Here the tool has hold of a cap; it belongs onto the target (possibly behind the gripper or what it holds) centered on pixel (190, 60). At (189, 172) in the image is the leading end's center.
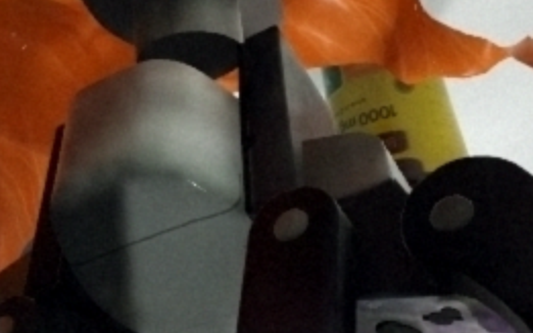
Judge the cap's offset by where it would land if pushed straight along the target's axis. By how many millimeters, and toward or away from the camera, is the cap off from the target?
3.6 mm away from the camera.
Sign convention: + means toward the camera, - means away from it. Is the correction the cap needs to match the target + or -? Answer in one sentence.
The correction is +.
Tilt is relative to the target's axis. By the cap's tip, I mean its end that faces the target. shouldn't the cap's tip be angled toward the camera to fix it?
yes
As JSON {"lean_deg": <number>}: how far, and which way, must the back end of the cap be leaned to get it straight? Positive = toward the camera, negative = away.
{"lean_deg": -24.0}
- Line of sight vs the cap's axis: 44.8°
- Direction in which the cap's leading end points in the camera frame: [-0.01, -0.68, 0.73]
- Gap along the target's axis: 18.1 mm
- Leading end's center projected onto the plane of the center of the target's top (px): (179, 72)
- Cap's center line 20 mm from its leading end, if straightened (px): (202, 295)
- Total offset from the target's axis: 4.1 mm
